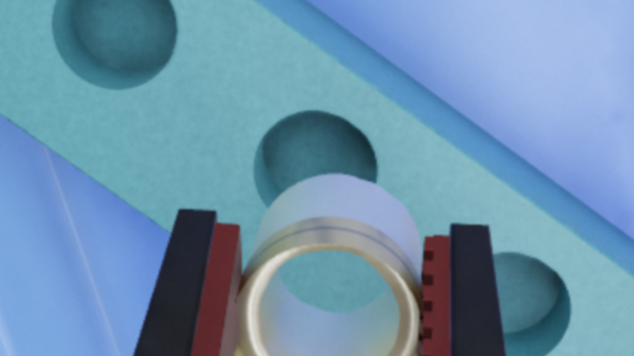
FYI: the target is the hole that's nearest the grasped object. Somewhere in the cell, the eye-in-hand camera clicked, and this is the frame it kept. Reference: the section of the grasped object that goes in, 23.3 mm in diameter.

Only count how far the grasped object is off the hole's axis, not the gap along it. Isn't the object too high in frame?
Yes
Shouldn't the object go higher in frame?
No
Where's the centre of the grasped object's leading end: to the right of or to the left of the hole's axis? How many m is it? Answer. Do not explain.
0.0078 m right
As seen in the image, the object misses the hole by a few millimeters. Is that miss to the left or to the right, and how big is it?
To the right, 7.8 mm
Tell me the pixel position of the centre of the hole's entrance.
(315, 171)
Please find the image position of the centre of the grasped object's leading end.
(338, 252)
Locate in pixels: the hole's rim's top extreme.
(315, 110)
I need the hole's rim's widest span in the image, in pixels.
125
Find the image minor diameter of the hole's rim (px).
119
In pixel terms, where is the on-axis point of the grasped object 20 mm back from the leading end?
(330, 304)
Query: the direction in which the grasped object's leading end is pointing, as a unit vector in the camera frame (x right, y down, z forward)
[0.07, -0.28, 0.96]
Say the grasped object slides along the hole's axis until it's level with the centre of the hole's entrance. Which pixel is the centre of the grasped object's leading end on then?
(356, 135)
